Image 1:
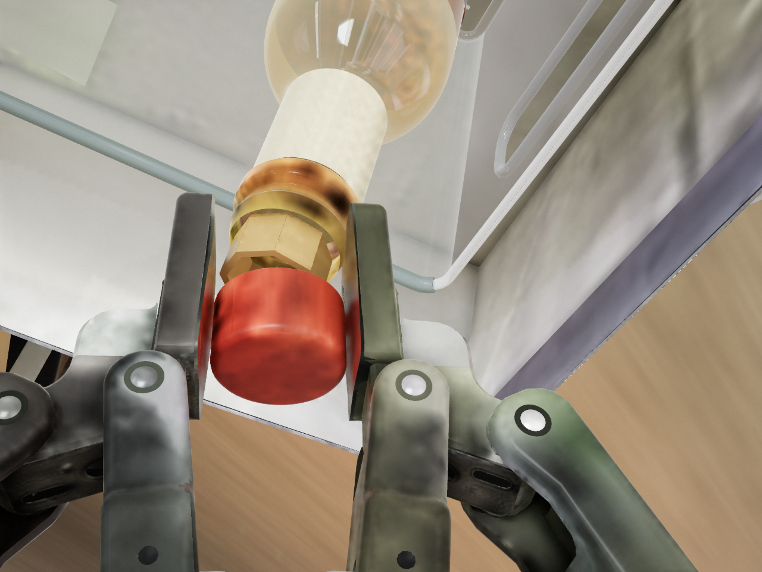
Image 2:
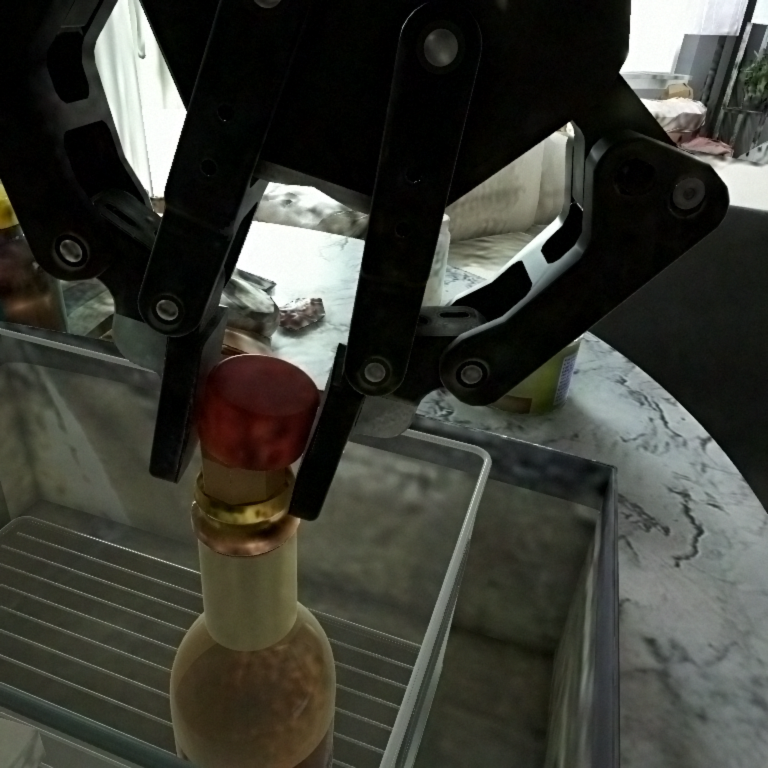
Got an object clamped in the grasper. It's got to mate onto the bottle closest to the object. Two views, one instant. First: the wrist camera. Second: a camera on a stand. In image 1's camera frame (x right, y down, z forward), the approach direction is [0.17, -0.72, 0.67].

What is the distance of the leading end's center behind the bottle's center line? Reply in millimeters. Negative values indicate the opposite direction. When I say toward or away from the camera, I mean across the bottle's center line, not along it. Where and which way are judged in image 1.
1
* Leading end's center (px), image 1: [279, 309]
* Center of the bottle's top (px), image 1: [270, 286]
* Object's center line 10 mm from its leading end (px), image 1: [278, 353]
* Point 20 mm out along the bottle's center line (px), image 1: [241, 369]
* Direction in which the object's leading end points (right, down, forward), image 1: [-0.04, -0.77, 0.63]
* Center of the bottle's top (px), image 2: [242, 442]
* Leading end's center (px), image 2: [252, 433]
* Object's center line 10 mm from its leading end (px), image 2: [261, 398]
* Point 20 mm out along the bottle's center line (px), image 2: [239, 365]
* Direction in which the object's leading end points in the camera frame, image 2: [-0.29, 0.81, 0.52]
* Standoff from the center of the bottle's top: 4 mm
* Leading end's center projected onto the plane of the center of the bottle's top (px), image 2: [253, 447]
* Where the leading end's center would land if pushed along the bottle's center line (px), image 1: [284, 294]
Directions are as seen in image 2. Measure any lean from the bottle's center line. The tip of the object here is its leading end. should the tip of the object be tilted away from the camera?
no
